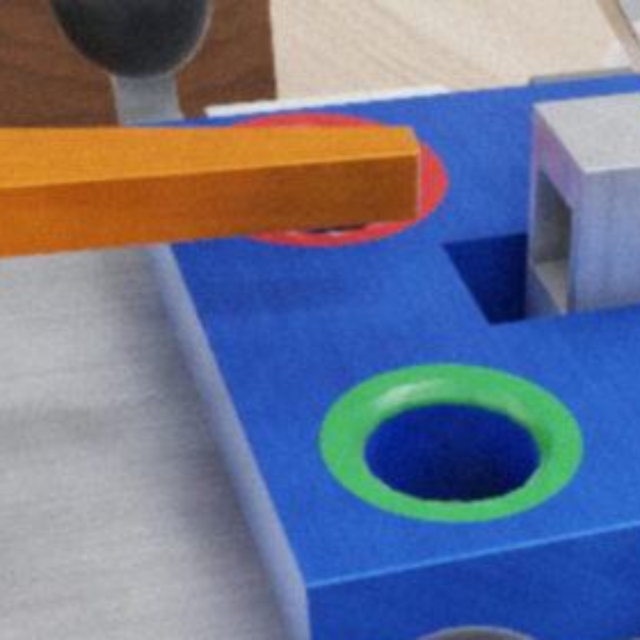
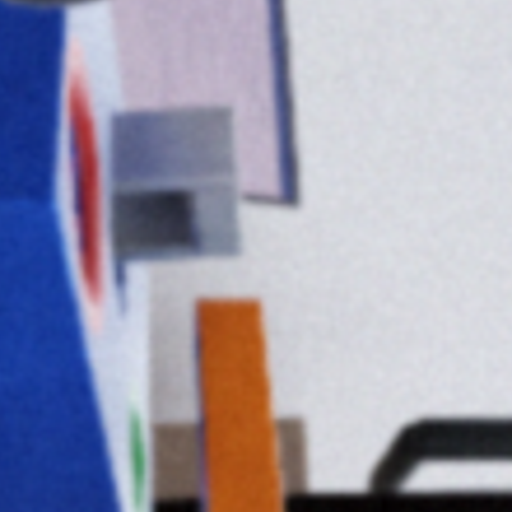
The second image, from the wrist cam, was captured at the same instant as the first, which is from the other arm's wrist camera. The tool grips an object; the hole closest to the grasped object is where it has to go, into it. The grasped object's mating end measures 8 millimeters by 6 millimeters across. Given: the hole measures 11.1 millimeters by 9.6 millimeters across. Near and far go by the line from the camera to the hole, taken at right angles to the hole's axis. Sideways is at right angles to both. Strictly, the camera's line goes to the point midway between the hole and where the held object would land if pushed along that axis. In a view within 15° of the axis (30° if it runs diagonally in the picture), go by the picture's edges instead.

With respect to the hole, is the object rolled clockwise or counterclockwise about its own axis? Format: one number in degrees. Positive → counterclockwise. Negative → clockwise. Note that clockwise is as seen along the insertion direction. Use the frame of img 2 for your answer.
-6
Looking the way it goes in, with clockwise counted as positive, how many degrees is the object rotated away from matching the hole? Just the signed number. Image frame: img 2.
+6
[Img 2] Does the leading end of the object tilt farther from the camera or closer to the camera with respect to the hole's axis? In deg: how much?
Farther, 2°
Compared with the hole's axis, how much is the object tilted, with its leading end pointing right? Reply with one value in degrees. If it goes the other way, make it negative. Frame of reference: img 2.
0
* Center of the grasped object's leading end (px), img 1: [415, 173]
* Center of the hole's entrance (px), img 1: [553, 240]
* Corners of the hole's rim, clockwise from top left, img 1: [541, 171], [571, 214], [565, 308], [537, 264]
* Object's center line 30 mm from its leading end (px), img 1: [130, 197]
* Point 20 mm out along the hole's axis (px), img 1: [385, 262]
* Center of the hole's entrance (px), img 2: [147, 221]
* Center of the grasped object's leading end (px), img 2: [227, 310]
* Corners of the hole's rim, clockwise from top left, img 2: [98, 198], [188, 192], [193, 243], [107, 249]
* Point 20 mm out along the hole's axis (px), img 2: [147, 335]
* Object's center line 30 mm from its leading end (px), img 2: [239, 506]
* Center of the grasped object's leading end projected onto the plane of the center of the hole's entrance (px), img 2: [223, 217]
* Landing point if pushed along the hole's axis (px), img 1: [559, 157]
